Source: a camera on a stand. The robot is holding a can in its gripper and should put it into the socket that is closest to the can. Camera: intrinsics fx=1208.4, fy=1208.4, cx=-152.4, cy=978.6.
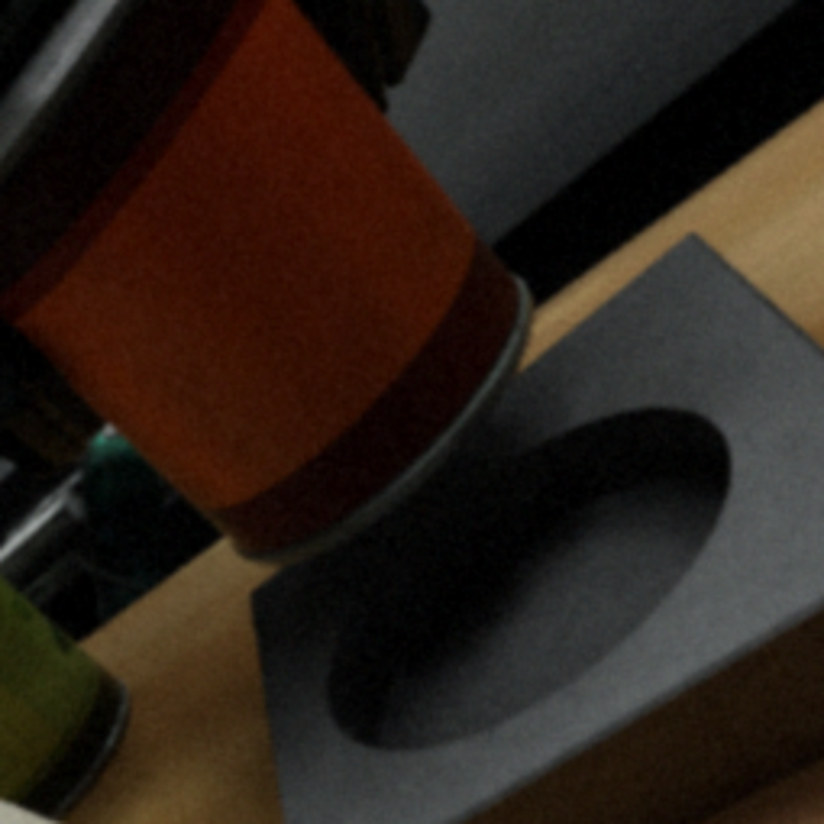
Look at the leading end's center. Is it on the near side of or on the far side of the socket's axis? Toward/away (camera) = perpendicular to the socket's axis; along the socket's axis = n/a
Far side
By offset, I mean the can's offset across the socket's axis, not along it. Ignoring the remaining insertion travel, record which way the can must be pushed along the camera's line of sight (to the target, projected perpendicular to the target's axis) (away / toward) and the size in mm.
Toward, 30.5 mm
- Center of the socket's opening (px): (503, 582)
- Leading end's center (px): (373, 430)
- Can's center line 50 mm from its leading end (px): (108, 143)
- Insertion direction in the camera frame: [0.78, 0.51, 0.37]
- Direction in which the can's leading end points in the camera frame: [0.78, 0.51, 0.37]
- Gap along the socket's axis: 12.2 mm
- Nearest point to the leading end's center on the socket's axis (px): (440, 514)
